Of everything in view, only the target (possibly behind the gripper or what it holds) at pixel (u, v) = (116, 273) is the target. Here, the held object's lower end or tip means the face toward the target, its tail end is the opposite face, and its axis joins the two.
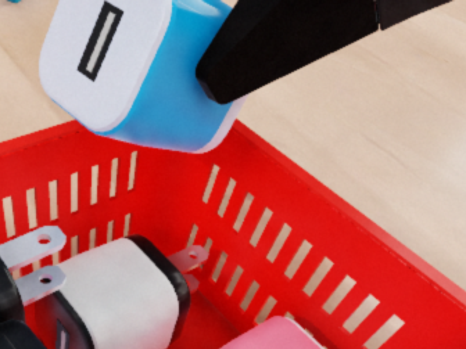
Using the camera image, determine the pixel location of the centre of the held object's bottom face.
(119,128)

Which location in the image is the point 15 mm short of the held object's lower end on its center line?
(151,63)

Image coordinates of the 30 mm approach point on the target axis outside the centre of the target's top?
(131,181)

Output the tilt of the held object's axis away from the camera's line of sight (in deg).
79

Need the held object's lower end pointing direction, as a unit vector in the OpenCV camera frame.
[-0.44, 0.81, 0.40]

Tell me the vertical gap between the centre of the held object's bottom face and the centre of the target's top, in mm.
36

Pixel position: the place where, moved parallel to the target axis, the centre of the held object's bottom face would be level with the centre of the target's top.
(104,242)

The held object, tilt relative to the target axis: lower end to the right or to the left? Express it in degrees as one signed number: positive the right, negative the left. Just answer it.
-18

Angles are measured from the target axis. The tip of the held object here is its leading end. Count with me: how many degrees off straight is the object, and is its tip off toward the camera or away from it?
23 degrees, toward the camera.

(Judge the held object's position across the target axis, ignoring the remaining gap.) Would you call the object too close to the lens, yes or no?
No

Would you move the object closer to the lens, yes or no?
Yes
